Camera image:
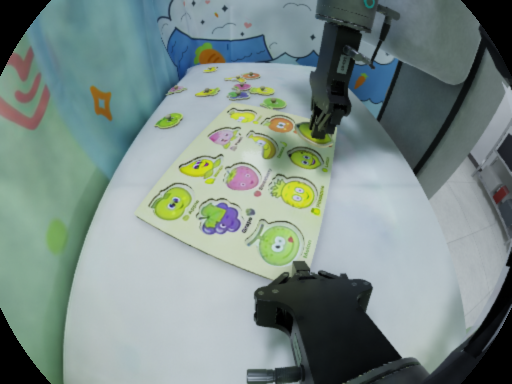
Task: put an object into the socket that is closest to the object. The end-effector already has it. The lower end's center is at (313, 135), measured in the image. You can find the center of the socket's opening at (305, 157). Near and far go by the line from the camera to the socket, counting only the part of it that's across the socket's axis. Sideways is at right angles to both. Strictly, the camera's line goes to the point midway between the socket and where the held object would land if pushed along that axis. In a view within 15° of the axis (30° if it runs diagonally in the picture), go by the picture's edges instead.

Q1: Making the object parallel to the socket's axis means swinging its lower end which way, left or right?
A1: right
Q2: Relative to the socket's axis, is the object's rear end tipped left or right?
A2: right
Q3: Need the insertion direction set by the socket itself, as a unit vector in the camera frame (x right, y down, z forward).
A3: [-0.01, 0.60, 0.80]
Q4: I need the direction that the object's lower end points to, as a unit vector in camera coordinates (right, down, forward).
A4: [-0.17, 0.55, 0.82]
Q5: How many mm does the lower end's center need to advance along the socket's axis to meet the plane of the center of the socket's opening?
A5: 42.1 mm
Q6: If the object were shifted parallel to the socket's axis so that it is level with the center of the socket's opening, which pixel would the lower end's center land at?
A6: (307, 157)
